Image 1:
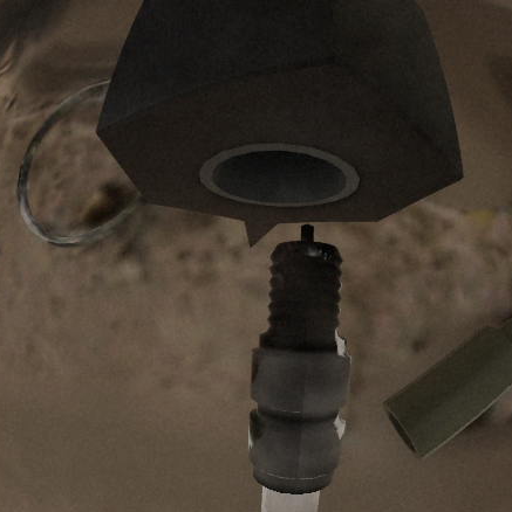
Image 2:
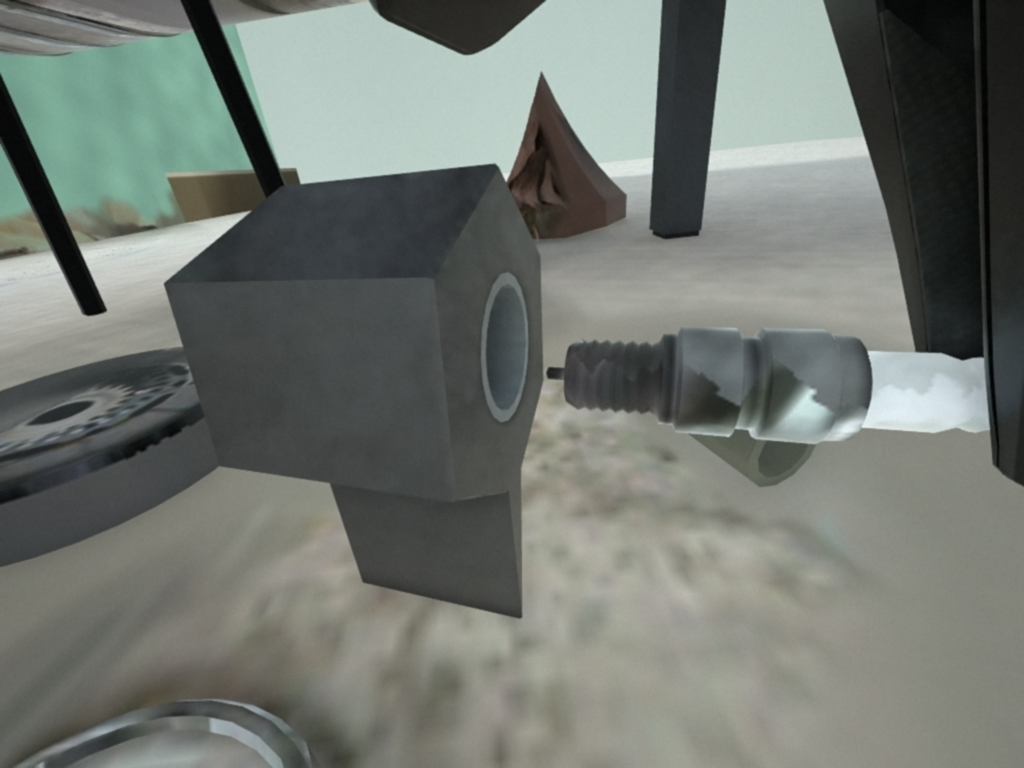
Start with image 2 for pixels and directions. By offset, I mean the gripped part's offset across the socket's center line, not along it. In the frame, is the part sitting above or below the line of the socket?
Below

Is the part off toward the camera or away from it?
away

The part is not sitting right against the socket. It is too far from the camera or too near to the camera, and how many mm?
Too far from the camera, by 8.2 mm.

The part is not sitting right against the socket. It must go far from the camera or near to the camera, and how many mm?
Near to the camera, by 8.2 mm.
